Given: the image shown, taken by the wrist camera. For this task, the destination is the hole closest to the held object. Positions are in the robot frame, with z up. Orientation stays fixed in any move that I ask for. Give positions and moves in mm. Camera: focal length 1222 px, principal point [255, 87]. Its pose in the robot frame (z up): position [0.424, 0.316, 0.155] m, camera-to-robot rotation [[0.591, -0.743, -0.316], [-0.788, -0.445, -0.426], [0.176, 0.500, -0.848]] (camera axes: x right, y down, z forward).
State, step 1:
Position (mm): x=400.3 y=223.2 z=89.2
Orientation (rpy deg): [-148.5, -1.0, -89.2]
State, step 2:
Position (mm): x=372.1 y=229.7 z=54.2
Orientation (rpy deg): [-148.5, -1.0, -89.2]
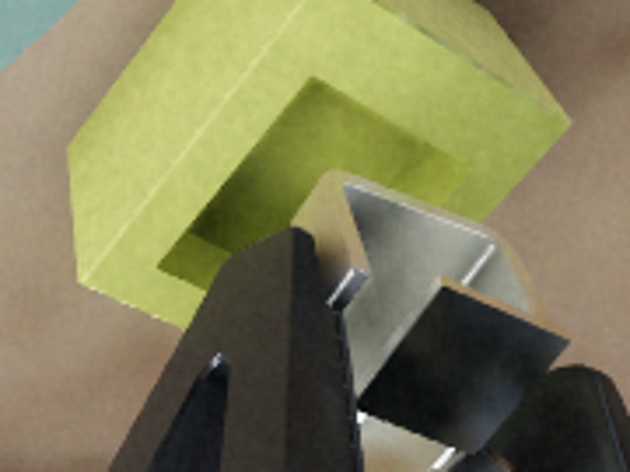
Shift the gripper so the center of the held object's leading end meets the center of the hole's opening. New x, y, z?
x=371.9 y=229.1 z=37.7
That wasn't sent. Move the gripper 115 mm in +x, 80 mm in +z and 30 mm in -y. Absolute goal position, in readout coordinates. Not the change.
x=487.1 y=199.7 z=134.2
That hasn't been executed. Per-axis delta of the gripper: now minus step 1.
x=-28.2 y=6.5 z=-35.0
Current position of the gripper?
x=372.1 y=229.7 z=54.2
